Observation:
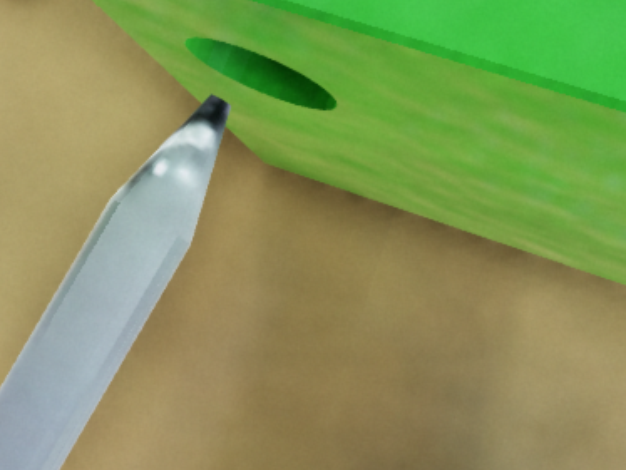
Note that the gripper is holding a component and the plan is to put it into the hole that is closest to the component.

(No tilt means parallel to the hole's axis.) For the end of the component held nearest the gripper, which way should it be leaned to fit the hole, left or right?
right

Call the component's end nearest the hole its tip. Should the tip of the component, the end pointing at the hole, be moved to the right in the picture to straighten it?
No

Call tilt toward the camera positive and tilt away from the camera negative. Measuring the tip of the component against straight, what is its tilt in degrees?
+5°

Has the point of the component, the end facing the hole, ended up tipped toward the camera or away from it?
Toward the camera

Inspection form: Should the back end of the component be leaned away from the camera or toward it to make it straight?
The back end should be leaned 5° toward the camera.

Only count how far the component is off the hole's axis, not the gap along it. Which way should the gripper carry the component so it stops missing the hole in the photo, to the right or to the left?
It should carry it to the right.

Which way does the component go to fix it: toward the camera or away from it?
Toward the camera, 3 mm.

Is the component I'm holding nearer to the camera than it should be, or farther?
It's farther than it should be.
